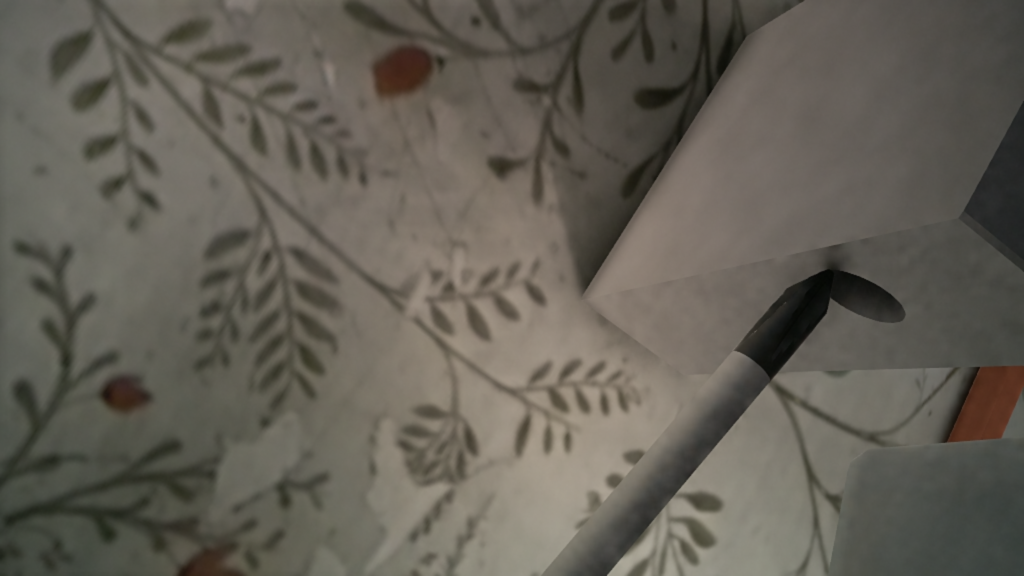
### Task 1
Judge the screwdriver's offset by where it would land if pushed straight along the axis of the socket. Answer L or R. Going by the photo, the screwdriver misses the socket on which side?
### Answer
L

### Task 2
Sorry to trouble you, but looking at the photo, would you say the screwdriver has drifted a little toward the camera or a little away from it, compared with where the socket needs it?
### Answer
toward

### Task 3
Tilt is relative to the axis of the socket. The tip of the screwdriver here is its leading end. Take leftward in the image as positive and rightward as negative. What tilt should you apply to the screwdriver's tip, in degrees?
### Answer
10°
